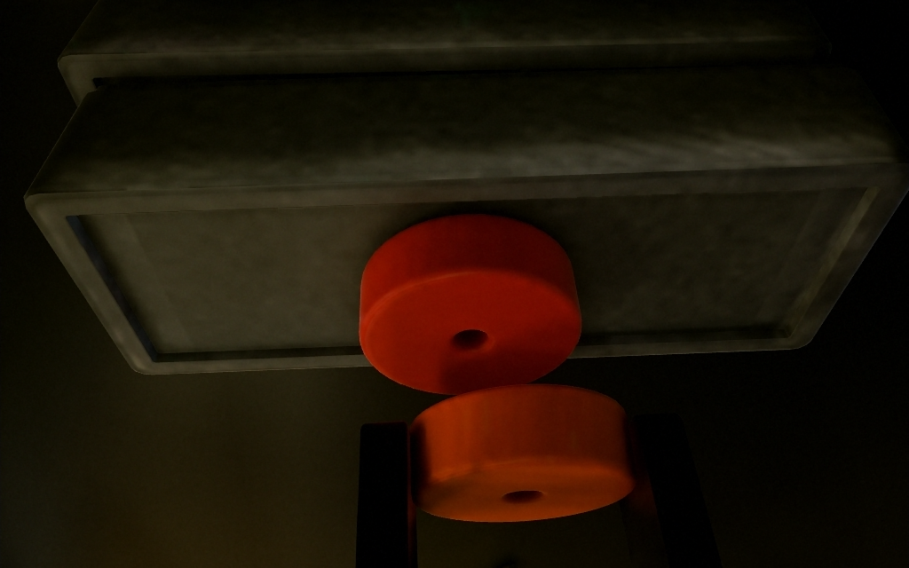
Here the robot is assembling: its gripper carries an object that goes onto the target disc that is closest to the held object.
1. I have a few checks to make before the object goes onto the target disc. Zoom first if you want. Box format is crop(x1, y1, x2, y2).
crop(330, 58, 840, 568)
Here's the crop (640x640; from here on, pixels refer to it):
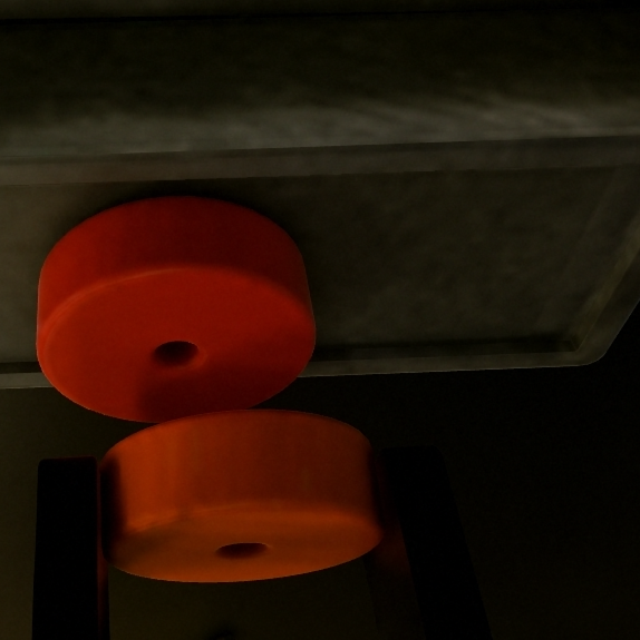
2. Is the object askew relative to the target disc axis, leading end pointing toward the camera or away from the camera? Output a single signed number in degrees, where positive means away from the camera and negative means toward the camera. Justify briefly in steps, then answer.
Leading end at [234, 459]
10 mm back along its center line: [241, 538]
If it were straight, that would be at [241, 534]
The difference has a component of 4.5 px away from the camera
At about 3.34 px/mm, that's 4.5 / 3.34 = 1.3 mm
Its tail end leans asin(1.3 / 10) = 7° that way, so its leading end points toward the camera
Final answer: -7
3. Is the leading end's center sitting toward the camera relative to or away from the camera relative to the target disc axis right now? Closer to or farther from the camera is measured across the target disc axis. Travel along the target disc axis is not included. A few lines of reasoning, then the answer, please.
Leading end at [234, 459], target disc at [176, 358]
Gap along the axis ≈ 8.0 mm
Pushed straight on, it lands at [229, 403]
Its miss has a component of 48.9 px away from the camera
Scale that way ≈ 4.2 px/mm
Offset = 48.9 / 4.2 = 11.6 mm
Final answer: Away
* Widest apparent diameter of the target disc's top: 281 px
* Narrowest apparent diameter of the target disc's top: 154 px
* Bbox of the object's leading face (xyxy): [99, 406, 370, 500]
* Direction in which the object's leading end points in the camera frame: [-0.05, -0.86, 0.50]
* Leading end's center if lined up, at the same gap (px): [180, 416]
